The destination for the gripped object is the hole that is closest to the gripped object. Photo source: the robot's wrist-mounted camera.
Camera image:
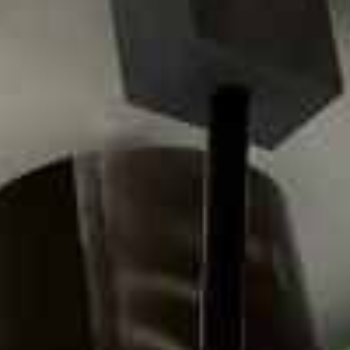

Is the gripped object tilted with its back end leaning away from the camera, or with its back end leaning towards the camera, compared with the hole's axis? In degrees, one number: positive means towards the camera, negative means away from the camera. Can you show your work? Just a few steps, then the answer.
If it were straight, the gripped object would be seen about 56° from end-on
It's seen about 52° from end-on
Its back end leans 56 - 52 = 4° towards the camera, so its leading end points away from the camera
=> 4

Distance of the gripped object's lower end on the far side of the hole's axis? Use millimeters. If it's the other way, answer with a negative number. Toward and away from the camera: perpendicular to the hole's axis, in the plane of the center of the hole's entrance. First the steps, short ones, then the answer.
Leading end at [228, 101], hole at [230, 98]
Gap along the axis ≈ 2.3 mm
Pushed straight in, it lands at [225, 82]
Its miss has a component of 16.7 px towards the camera
Scale that way ≈ 5.76 px/mm
Offset = 16.7 / 5.76 = 2.9 mm
=> -2.9

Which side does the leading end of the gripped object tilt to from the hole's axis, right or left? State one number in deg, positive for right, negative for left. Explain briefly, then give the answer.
Leading end at [228, 101]
20 mm back along its center line: [224, 271]
If it were straight, that would be at [258, 275]
The difference has a component of 32.8 px left
At about 10.11 px/mm, that's 32.8 / 10.11 = 3.2 mm
Its back end leans asin(3.2 / 20) = 9° that way, so its leading end points right
=> 9
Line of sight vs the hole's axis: 56 deg
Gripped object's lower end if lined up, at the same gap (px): [233, 117]
